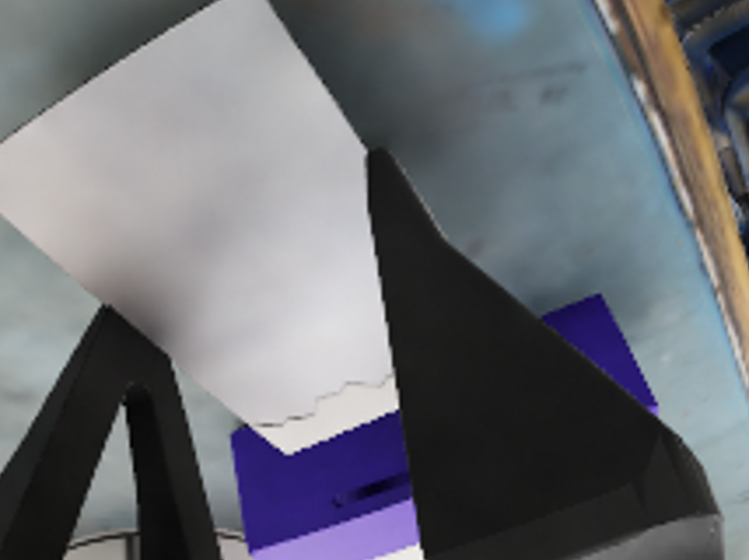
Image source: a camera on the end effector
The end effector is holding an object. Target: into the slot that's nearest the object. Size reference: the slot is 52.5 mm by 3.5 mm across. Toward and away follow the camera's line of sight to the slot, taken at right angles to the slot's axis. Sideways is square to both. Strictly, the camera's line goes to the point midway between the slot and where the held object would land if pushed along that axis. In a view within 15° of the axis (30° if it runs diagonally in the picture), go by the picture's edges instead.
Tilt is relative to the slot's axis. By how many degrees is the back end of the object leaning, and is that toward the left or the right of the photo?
7°, toward the left.

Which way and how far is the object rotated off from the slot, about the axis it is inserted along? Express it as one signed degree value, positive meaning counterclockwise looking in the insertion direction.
-2°

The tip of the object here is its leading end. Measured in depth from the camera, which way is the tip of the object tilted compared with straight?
Toward the camera

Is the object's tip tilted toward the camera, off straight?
Yes.

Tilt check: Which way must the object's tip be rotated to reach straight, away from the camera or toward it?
The tip must be rotated 5° away from the camera.
